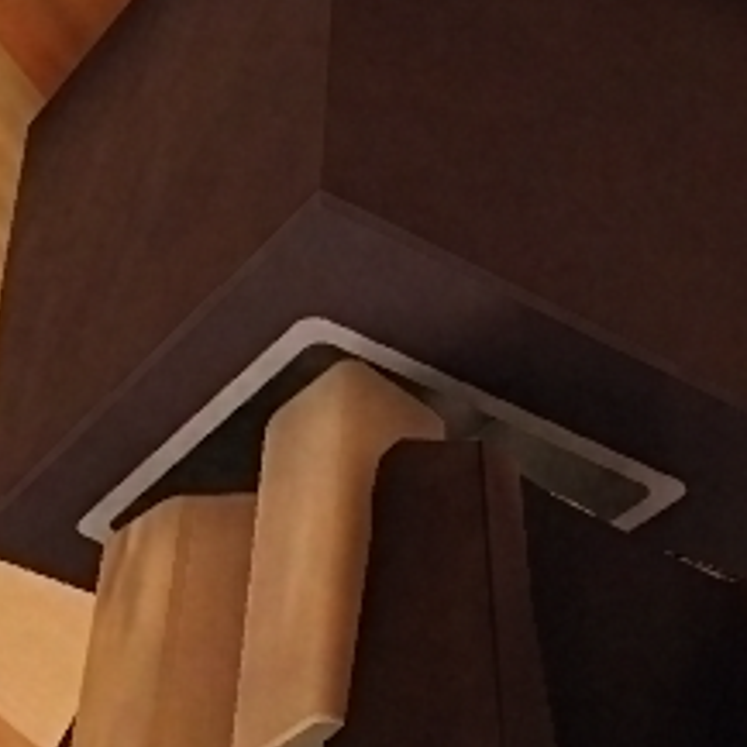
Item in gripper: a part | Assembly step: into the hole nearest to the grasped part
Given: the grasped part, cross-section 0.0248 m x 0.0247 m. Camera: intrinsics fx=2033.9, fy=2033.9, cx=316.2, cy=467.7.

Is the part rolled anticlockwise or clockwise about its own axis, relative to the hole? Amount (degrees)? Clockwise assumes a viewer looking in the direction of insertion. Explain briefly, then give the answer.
Across its leading end, its midline runs from (213, 452) to (506, 628)
Matched to the hole, that would run from (200, 463) to (520, 618)
So it's rolled about 6° clockwise
Answer: Clockwise, 6°
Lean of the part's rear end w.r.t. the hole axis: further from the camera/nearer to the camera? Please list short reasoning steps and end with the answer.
Leading end at (366, 544)
10 mm back along its center line: (359, 674)
If it were straight, that would be at (361, 684)
The difference has a component of 9.4 px nearer to the camera
At about 7.95 px/mm, that's 9.4 / 7.95 = 1.2 mm
Its rear end leans asin(1.2 / 10) = 7° that way, so its leading end points further from the camera
Answer: Nearer
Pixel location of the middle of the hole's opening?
(371, 510)
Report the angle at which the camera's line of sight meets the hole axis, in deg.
57°
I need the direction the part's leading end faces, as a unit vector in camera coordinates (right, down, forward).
[0.06, -0.75, 0.66]
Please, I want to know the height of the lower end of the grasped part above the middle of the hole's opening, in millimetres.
2.8 mm
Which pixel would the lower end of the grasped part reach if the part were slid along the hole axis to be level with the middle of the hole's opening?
(368, 507)
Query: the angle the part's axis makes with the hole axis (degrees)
7°
